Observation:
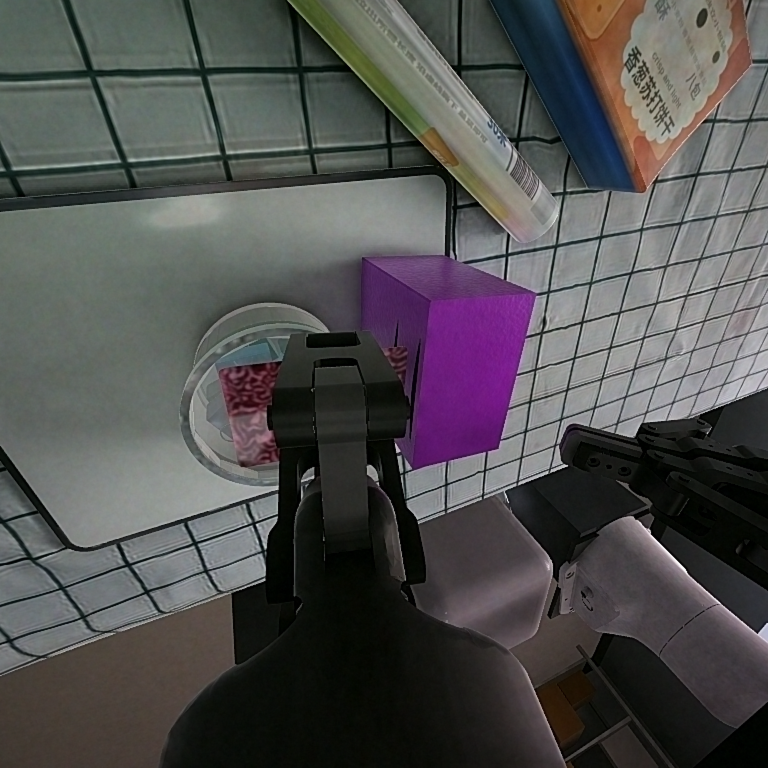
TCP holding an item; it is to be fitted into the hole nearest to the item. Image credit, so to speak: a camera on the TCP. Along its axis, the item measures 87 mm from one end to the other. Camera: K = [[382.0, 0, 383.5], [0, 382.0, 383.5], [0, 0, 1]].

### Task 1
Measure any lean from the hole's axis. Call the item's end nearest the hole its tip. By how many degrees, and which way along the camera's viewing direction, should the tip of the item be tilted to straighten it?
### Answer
4° away from the camera
